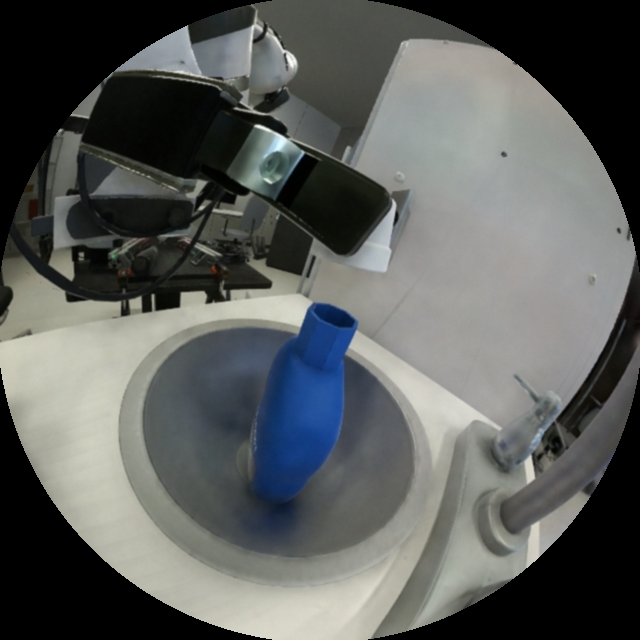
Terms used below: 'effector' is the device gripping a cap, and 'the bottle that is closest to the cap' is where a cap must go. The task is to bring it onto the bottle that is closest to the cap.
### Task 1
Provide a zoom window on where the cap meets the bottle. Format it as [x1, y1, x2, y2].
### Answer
[270, 210, 420, 360]
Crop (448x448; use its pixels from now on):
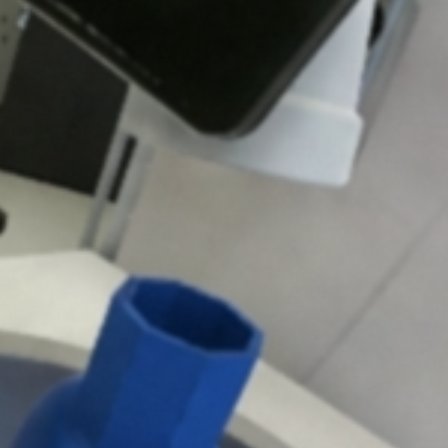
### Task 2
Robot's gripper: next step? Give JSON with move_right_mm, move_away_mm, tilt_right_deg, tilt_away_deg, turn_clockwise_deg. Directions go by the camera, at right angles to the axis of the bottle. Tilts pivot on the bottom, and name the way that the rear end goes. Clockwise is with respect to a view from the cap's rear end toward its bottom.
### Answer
{"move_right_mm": 2.3, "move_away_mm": 2.4, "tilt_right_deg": 8, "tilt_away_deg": -1, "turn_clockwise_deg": 0}
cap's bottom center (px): [234, 153]
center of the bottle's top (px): [191, 314]
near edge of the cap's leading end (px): [226, 166]
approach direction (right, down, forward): [-0.33, 0.85, 0.41]
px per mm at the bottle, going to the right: 8.1
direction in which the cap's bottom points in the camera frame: [-0.20, 0.90, 0.38]
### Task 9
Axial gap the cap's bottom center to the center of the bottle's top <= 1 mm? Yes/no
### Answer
no
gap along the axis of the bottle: 21 mm
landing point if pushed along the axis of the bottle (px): [171, 313]
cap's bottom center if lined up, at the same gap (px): [254, 158]
